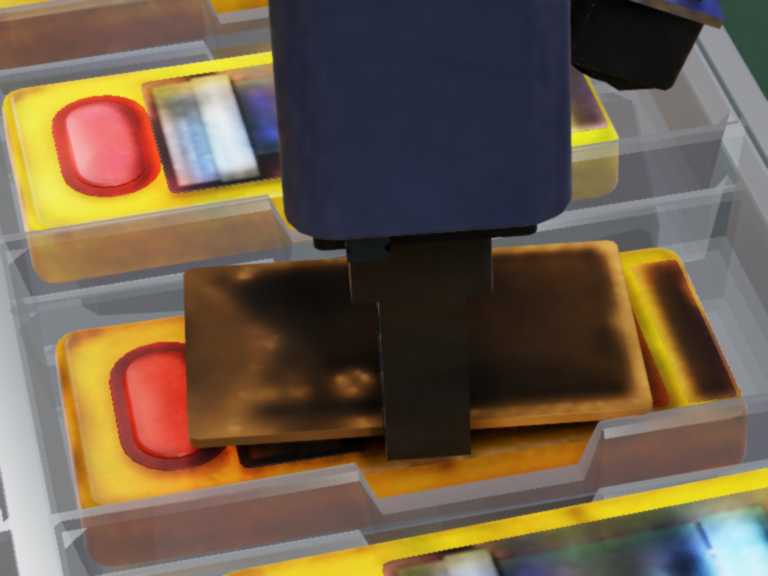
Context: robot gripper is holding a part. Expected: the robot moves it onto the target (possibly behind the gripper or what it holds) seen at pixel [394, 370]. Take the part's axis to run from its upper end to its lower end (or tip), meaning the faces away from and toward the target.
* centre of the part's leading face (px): [410, 344]
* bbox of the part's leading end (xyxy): [183, 247, 654, 448]
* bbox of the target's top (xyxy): [52, 240, 754, 514]
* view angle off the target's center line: 52°
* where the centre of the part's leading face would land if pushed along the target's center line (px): [412, 378]
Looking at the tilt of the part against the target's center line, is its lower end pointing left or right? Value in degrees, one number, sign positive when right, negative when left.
0
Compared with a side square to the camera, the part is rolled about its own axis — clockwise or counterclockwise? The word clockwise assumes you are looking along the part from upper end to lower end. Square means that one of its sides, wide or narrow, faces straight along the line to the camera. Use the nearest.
counterclockwise
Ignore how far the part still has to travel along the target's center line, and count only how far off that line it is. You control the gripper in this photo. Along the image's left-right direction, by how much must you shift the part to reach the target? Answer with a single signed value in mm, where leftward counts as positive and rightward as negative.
+3 mm
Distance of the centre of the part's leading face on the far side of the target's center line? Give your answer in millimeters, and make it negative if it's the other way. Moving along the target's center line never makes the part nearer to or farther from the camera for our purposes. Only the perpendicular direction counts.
-3
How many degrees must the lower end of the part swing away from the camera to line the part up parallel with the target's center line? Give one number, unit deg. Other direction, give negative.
1
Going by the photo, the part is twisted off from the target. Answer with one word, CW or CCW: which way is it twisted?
CW
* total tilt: 1°
